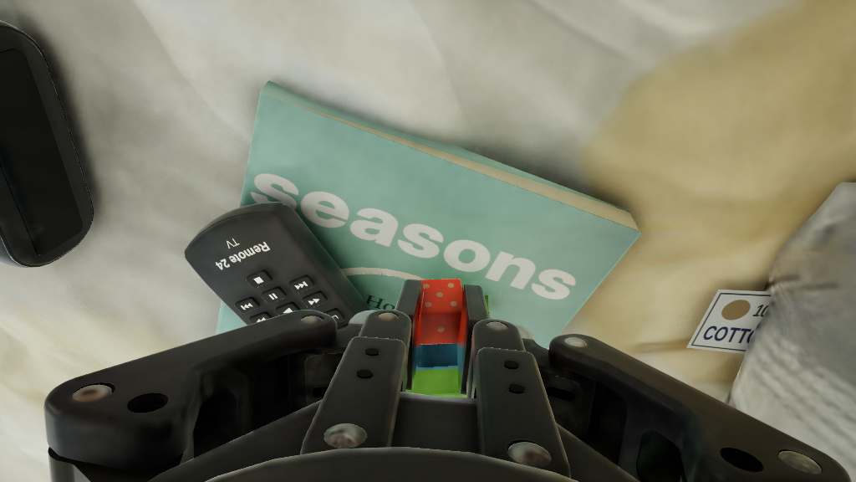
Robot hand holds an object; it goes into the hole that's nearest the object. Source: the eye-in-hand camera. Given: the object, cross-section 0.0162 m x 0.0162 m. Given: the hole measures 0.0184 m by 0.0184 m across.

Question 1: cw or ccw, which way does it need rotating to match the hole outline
cw
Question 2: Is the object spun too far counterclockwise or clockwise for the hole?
Counterclockwise
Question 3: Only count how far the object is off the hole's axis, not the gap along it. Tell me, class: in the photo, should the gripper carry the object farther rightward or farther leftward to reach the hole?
It should carry it farther leftward.
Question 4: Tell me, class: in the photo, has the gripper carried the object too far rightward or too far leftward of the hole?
It has carried it too far rightward.
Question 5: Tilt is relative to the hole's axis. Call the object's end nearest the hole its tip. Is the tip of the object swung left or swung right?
It's swung left.
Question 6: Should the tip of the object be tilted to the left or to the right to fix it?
The tip should be tilted to the right.
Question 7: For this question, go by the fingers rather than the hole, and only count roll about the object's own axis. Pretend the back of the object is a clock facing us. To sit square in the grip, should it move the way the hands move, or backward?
It should move the way the hands move, 9°.
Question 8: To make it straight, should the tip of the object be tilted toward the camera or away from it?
The tip should be tilted 9° away from the camera.
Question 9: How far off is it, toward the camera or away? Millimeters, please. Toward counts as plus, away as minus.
+3.4 mm
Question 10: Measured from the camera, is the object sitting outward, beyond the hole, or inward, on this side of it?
Inward
